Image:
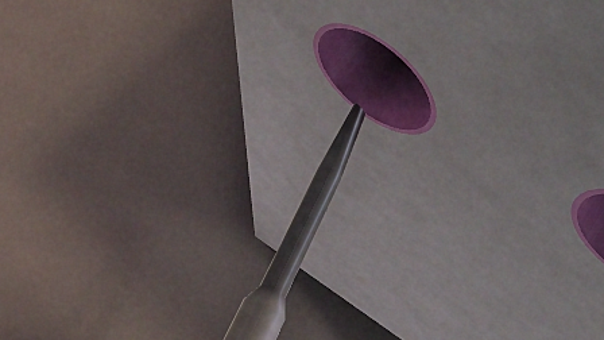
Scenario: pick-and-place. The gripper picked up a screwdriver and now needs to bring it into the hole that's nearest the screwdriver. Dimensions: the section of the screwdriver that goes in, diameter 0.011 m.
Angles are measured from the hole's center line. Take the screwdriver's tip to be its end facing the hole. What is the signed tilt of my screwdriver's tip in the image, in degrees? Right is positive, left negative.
-13°
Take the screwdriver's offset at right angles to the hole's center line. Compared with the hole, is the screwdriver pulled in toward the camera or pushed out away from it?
Pushed out
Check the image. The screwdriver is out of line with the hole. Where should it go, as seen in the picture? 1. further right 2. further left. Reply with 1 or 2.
2
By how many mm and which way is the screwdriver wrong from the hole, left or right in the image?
0.7 mm right
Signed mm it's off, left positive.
-0.7 mm
